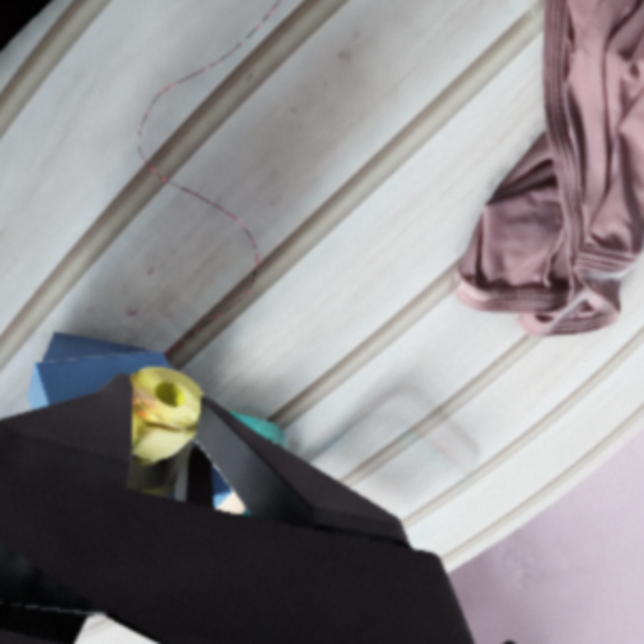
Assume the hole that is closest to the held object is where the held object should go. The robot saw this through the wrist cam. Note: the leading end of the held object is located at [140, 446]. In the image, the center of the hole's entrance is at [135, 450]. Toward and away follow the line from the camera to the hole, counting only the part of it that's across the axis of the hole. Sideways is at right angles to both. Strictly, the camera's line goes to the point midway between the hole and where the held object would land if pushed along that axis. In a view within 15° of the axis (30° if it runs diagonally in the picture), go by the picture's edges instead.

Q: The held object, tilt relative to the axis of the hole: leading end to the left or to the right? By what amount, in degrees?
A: Left, 1 deg
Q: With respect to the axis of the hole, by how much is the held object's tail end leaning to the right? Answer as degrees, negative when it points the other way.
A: +1
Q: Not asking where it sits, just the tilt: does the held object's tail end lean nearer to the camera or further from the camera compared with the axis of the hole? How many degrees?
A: Further, 5 deg
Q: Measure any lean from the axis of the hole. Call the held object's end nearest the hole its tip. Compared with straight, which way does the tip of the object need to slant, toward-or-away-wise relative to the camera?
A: Away from the camera
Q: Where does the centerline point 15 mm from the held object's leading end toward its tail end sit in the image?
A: [159, 413]
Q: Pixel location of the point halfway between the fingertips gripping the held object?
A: [156, 405]
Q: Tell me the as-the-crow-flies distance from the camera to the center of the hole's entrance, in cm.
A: 15.2 cm
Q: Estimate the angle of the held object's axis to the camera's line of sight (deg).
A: 42 deg
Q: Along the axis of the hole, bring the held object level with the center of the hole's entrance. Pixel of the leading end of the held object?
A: [137, 451]
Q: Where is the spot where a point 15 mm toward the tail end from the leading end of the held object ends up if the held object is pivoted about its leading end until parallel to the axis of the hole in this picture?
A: [156, 416]
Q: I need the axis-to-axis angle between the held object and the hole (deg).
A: 5 deg
